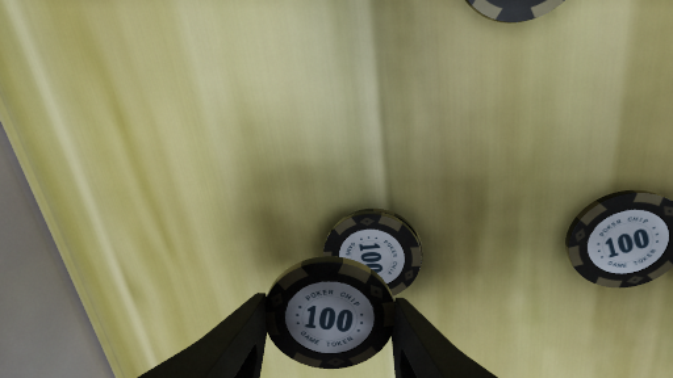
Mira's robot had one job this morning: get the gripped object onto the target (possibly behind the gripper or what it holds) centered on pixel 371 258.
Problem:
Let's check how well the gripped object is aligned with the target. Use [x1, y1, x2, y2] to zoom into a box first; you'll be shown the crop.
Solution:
[220, 128, 470, 378]
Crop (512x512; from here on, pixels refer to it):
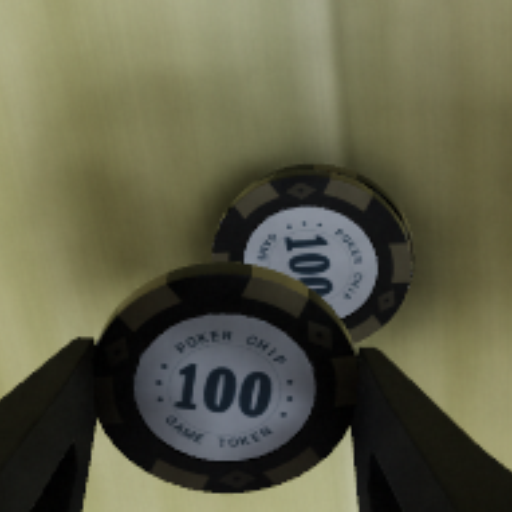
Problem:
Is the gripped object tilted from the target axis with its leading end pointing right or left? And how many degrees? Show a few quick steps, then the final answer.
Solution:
Leading end at (225, 376)
10 mm back along its center line: (223, 424)
If it were straight, that would be at (214, 424)
The difference has a component of 9.1 px right
At about 7.17 px/mm, that's 9.1 / 7.17 = 1.3 mm
Its back end leans asin(1.3 / 10) = 7° that way, so its leading end points left
Final answer: left, 7 deg
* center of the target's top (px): (309, 267)
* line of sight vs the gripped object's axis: 40 deg
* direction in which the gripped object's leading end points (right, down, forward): [0.01, -0.35, 0.94]
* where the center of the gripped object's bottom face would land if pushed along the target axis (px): (254, 247)
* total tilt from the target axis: 7 deg
